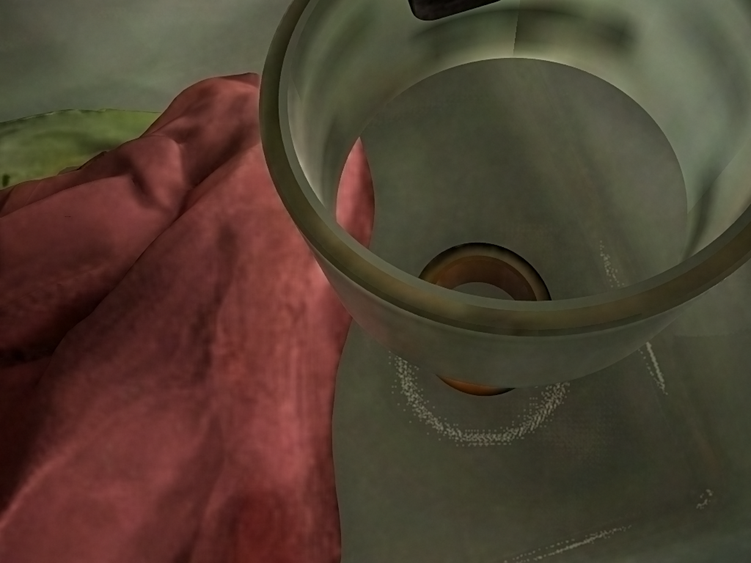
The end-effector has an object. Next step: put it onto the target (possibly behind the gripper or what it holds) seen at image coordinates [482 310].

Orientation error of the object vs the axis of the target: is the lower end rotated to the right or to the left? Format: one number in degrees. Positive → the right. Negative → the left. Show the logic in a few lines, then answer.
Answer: Lower end at (506, 198)
30 mm back along its center line: (518, 126)
If it were straight, that would be at (516, 127)
The difference has a component of 1.5 px to the right
At about 5.67 px/mm, that's 1.5 / 5.67 = 0.3 mm
Its top leans asin(0.3 / 30) = 1° that way, so its lower end points to the left
Answer: -1
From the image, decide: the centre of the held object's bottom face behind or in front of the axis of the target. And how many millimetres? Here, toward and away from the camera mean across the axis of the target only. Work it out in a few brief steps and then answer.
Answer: Lower end at (506, 198), target at (482, 310)
Gap along the axis ≈ 65.5 mm
Pushed straight on, it lands at (492, 287)
Its miss has a component of 24.7 px away from the viewer
Scale that way ≈ 3.02 px/mm
Offset = 24.7 / 3.02 = 8.2 mm
Answer: behind, 8.2 mm
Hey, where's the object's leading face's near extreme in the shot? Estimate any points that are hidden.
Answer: (481, 391)
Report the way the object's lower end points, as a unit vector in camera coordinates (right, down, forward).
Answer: [0.12, 0.32, 0.94]
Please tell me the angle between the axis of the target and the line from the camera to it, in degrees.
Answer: 16°
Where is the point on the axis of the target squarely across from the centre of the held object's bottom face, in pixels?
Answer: (491, 231)
